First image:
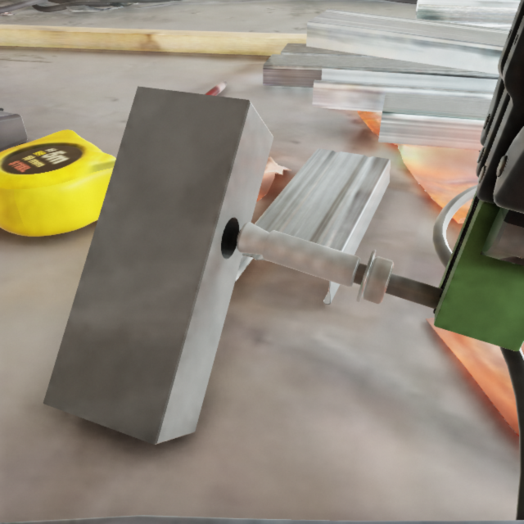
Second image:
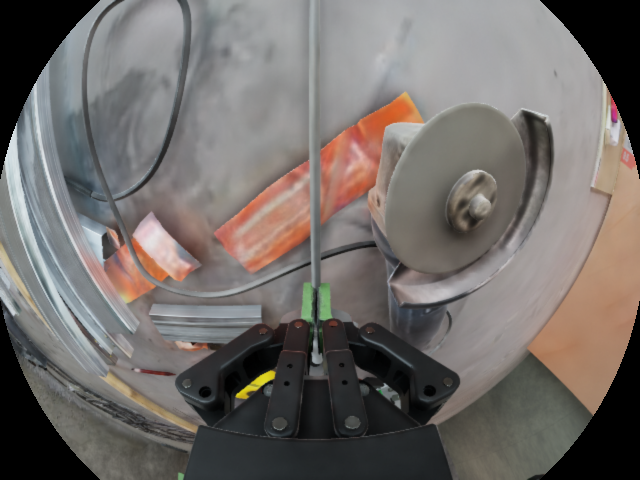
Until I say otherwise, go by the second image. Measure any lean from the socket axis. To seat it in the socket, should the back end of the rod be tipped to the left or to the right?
right
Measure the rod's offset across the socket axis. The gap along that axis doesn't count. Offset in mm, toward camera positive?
2.4 mm
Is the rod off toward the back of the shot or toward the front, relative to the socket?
Toward the front
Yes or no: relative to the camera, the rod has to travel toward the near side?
No
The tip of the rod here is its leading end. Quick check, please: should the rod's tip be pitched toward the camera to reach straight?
No
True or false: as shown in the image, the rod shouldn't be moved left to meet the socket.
False
